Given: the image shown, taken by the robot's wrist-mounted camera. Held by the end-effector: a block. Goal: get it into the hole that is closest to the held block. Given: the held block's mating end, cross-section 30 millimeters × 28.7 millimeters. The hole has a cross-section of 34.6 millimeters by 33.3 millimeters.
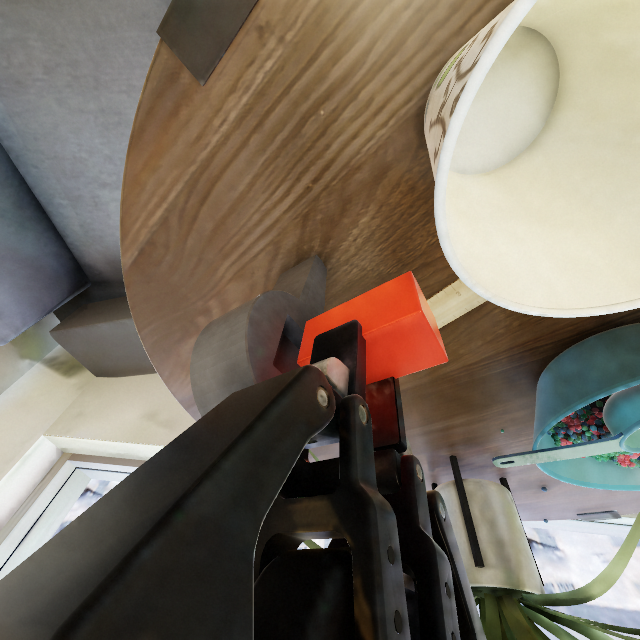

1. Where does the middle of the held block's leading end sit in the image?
(318, 359)
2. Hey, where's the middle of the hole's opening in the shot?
(302, 359)
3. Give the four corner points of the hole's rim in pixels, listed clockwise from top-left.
(287, 313), (325, 355), (318, 407), (272, 364)
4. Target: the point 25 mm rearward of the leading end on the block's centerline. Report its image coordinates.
(362, 342)
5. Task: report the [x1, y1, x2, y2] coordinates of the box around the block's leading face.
[295, 320, 335, 400]
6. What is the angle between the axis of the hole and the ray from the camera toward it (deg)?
58
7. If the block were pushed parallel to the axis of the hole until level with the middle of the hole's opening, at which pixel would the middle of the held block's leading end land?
(310, 362)
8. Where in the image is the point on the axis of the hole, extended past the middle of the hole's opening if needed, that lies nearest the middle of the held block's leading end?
(310, 356)
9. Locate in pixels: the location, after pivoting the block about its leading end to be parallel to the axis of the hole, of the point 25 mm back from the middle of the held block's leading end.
(362, 343)
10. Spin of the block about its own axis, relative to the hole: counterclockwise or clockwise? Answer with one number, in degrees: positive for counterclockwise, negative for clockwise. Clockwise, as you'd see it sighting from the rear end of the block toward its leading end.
-1
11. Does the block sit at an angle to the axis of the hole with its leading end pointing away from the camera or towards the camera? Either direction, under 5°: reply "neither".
neither
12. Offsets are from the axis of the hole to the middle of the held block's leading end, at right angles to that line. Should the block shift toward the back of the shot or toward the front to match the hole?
Toward the front
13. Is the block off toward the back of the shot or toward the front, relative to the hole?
Toward the back
